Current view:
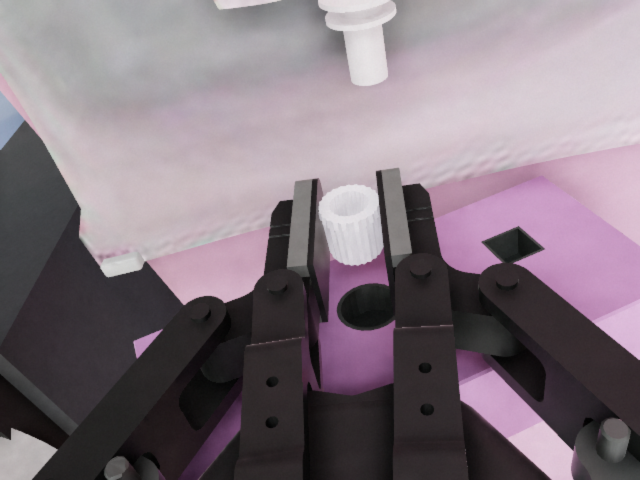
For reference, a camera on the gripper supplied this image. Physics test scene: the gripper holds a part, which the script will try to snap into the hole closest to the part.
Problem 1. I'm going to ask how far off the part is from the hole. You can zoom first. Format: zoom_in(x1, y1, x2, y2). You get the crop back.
zoom_in(250, 150, 470, 370)
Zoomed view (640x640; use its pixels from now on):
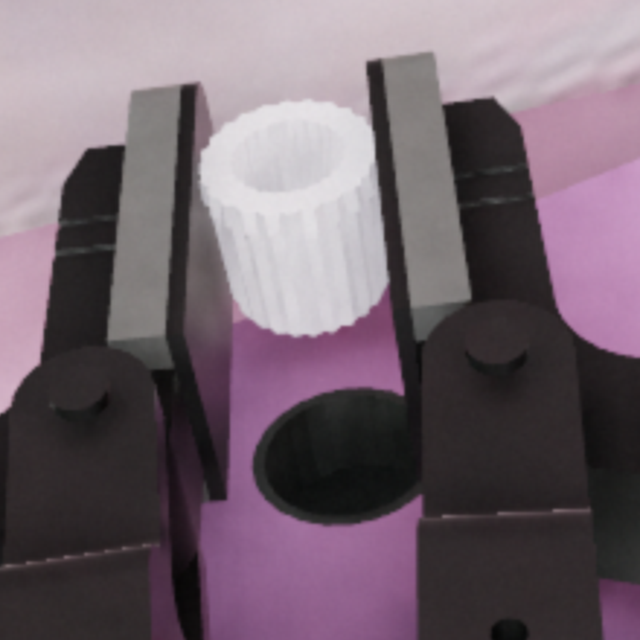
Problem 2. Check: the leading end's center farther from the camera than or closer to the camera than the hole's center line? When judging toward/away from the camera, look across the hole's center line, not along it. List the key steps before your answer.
Leading end at (313, 289), hole at (347, 454)
Gap along the axis ≈ 15.5 mm
Pushed straight in, it lands at (336, 401)
Its miss has a component of 53.0 px farther from the camera
Scale that way ≈ 6.68 px/mm
Offset = 53.0 / 6.68 = 7.9 mm
Answer: Farther
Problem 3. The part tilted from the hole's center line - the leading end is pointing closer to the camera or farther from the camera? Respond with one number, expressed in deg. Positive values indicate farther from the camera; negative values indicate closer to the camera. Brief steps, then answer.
If it were straight, the part would be seen about 51° from end-on
It's seen about 48° from end-on
Its rear end leans 51 - 48 = 3° closer to the camera, so its leading end points farther from the camera
Answer: 3
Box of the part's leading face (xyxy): [236, 237, 391, 344]
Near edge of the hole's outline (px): (359, 514)
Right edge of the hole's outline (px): (430, 437)
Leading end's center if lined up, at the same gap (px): (323, 340)
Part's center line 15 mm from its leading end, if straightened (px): (287, 169)
